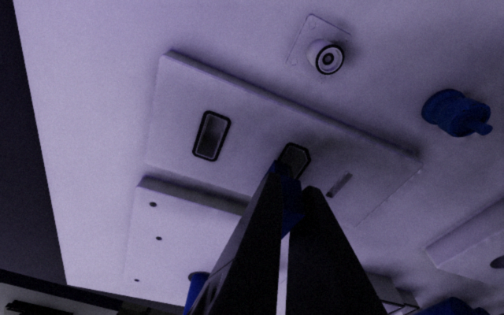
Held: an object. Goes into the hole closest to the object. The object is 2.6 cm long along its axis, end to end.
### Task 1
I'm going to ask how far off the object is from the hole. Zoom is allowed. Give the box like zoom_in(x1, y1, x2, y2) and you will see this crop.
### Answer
zoom_in(230, 100, 340, 210)
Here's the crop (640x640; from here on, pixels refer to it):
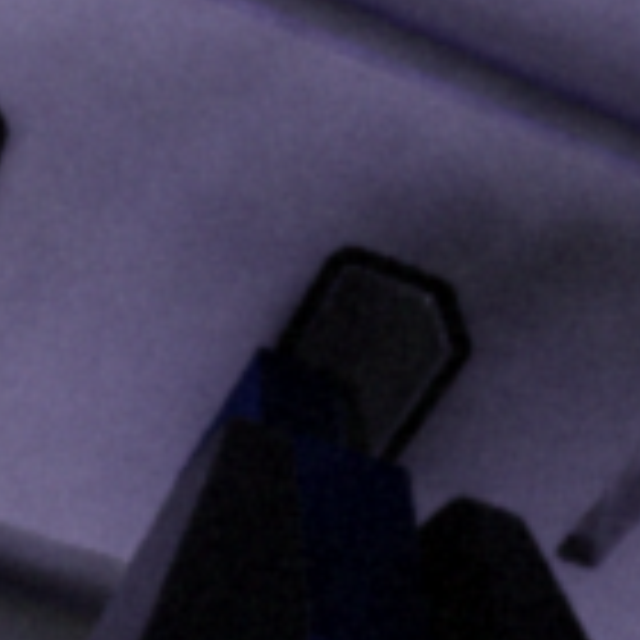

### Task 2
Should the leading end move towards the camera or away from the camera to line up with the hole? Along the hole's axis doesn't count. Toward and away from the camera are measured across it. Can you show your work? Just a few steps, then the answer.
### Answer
Leading end at [260, 433], hole at [350, 385]
Gap along the axis ≈ 1.3 mm
Pushed straight in, it lands at [259, 423]
Its miss has a component of 24.9 px away from the camera
Scale that way ≈ 9.95 px/mm
Offset = 24.9 / 9.95 = 2.5 mm
Answer: Towards
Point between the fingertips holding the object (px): [311, 491]
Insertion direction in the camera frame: [0.02, -0.57, 0.82]
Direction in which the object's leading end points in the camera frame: [0.06, -0.66, 0.75]
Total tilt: 7°
